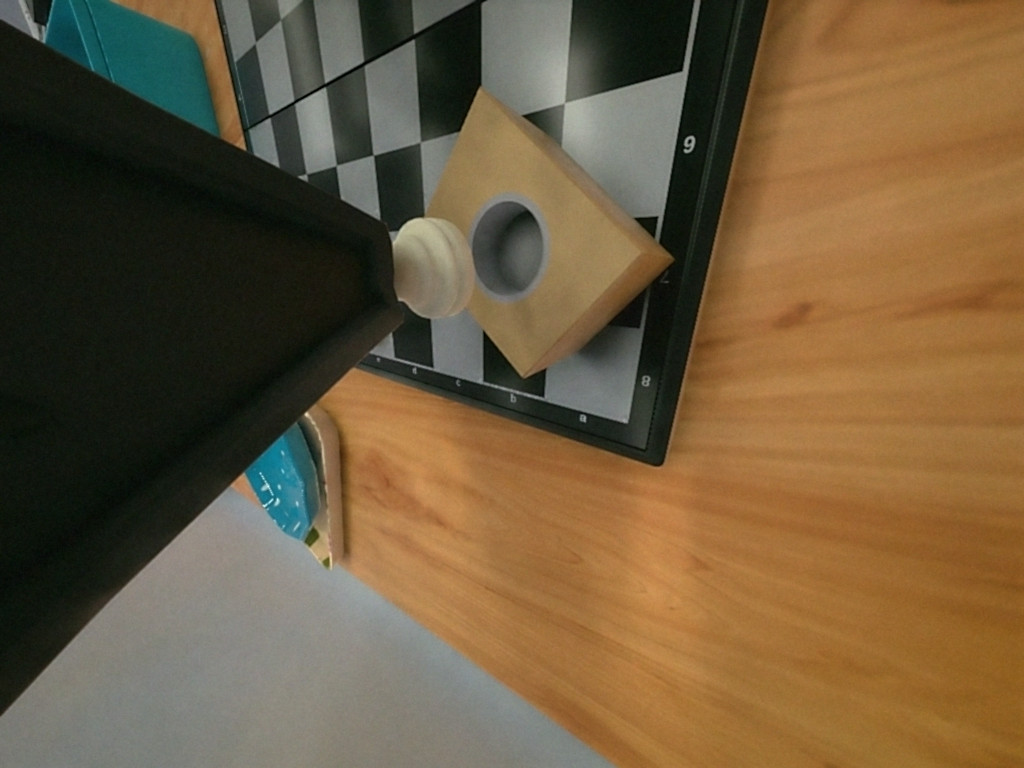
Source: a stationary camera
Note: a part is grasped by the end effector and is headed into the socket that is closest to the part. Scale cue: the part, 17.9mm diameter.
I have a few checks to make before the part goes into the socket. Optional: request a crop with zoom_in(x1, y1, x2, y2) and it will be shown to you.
zoom_in(330, 150, 560, 380)
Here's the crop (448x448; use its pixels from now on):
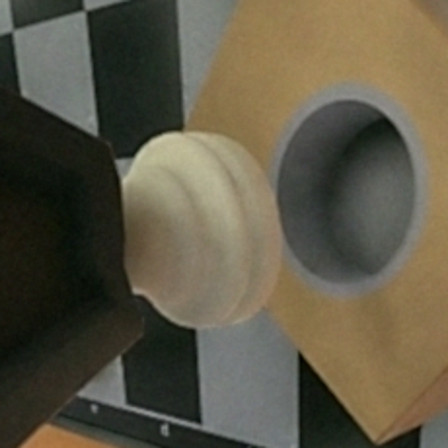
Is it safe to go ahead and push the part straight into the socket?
Not yet. Swing the part's rear end 3 degrees up in the image and 3 degrees toward the camera, pivoting on its leading end. Move the part 4.7 mm up in the image. Then guide it straight in.
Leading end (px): [219, 233]
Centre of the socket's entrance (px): [340, 196]
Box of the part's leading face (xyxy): [163, 135, 283, 323]
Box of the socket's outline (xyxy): [276, 99, 414, 283]
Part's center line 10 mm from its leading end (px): [133, 238]
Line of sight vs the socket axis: 36 degrees
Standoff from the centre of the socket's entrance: 21.5 mm
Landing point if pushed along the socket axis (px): [342, 235]
